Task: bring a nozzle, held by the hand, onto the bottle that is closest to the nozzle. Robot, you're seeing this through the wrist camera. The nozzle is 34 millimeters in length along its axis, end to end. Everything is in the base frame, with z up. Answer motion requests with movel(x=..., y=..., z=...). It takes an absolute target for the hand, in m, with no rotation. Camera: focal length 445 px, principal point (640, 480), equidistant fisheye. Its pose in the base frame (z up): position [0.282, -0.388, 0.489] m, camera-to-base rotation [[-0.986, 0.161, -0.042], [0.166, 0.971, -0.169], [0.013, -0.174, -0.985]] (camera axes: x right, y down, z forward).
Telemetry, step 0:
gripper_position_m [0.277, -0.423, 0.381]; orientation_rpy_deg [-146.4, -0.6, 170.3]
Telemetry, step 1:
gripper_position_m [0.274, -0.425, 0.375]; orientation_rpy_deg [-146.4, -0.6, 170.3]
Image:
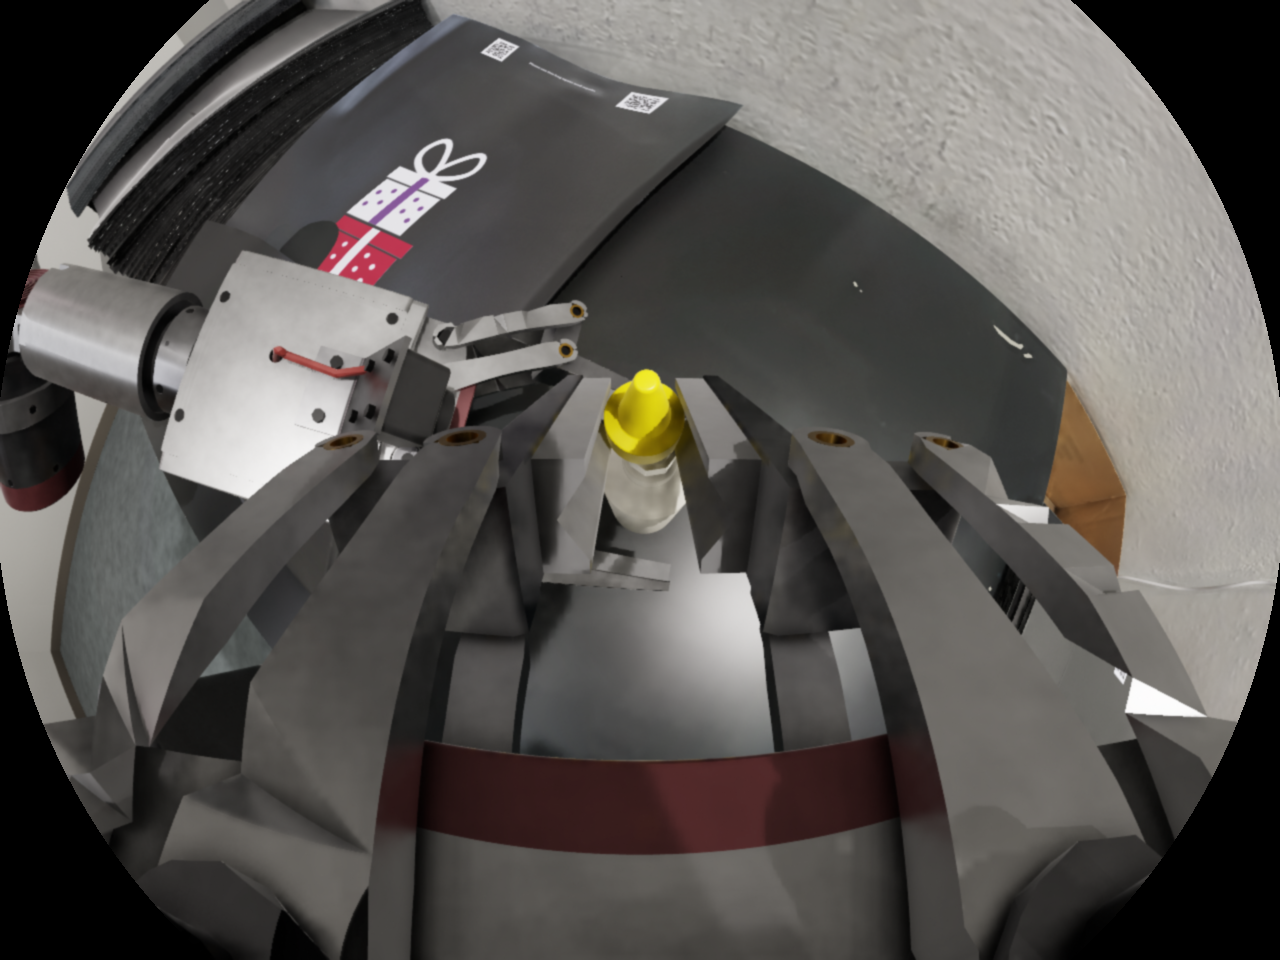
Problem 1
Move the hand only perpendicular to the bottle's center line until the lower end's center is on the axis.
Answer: movel(x=0.272, y=-0.422, z=0.375)
